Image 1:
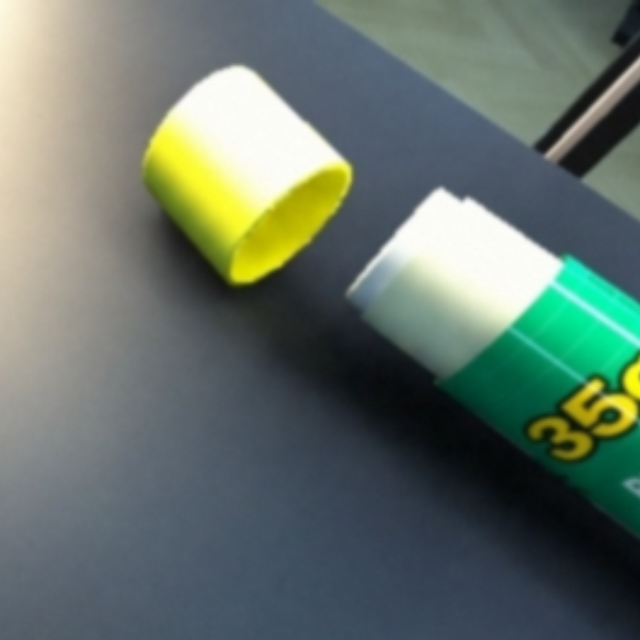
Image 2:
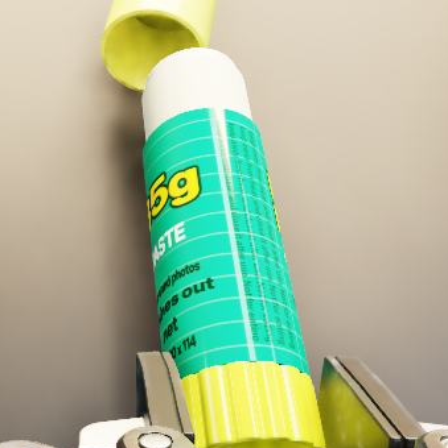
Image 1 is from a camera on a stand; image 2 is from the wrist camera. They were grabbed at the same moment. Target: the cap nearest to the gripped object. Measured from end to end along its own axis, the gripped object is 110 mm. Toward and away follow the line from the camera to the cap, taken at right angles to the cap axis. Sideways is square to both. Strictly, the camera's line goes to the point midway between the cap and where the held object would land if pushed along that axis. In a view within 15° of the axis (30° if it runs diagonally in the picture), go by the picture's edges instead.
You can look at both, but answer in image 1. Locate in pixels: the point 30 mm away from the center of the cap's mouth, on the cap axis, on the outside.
(391, 339)
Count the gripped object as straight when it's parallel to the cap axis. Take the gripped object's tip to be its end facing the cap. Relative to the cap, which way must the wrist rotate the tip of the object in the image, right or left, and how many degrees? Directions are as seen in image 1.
Right, 8 degrees
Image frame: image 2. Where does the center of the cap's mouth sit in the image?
(152, 54)
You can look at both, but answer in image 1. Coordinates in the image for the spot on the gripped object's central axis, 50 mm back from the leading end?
(615, 408)
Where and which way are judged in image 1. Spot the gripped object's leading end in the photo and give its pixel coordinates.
(389, 245)
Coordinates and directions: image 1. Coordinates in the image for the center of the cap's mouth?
(287, 229)
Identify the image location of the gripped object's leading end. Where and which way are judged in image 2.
(191, 83)
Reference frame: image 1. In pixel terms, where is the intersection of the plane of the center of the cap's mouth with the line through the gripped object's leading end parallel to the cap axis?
(340, 196)
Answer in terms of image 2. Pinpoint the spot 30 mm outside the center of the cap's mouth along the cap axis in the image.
(133, 130)
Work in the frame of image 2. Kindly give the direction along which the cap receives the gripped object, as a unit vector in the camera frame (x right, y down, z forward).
[0.24, -0.83, 0.50]
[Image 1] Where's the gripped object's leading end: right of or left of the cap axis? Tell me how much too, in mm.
Right, 11 mm
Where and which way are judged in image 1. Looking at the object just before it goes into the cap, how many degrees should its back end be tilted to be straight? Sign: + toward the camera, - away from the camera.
+11°
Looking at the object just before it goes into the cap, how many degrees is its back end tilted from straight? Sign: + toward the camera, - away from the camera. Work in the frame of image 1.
-11°
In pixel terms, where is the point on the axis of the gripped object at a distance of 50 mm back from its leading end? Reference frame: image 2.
(213, 230)
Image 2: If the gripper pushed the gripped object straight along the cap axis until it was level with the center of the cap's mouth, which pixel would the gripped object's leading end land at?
(198, 47)
